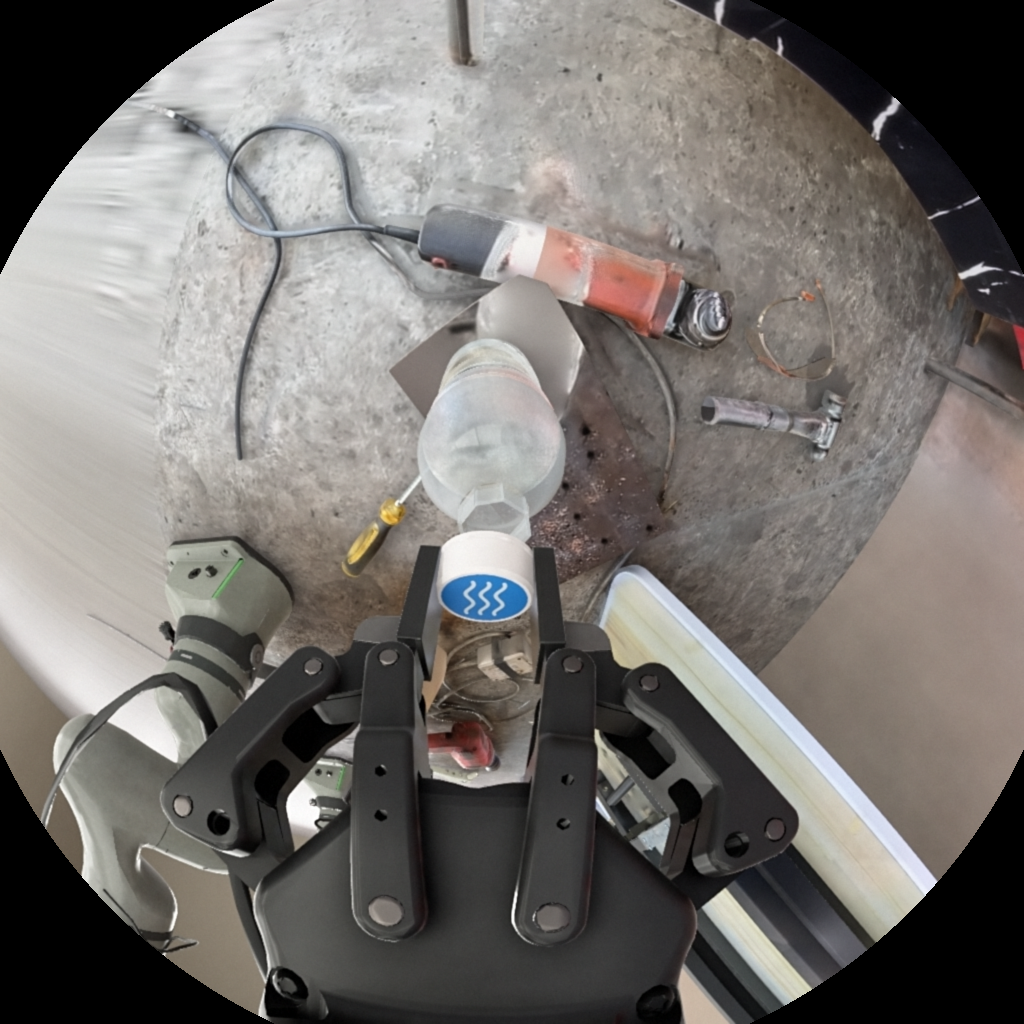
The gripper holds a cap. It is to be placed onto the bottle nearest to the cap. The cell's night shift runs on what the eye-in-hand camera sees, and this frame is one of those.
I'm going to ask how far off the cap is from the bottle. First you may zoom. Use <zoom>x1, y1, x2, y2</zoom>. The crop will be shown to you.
<zoom>420, 470, 590, 640</zoom>
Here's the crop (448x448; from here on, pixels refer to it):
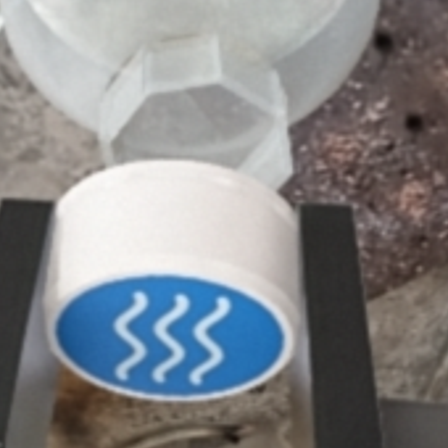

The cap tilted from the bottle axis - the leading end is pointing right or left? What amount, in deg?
Right, 4°

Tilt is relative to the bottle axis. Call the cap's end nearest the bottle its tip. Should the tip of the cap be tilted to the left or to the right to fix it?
The tip should be tilted to the left.

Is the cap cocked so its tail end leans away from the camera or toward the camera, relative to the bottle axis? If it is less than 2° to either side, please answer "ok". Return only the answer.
Away

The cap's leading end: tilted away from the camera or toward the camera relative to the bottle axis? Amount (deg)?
Toward, 11°

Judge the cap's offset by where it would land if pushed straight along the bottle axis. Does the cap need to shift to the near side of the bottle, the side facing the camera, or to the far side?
near

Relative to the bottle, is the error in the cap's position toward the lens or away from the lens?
Away from the lens

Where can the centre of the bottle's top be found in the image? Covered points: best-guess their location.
[197, 156]

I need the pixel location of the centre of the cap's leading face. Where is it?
[176, 246]

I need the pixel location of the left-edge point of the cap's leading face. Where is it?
[49, 243]

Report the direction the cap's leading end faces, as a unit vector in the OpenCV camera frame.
[0.01, -0.70, 0.71]

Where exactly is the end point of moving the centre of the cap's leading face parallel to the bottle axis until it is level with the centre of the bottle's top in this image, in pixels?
[174, 182]

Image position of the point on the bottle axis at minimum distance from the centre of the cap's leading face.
[200, 219]
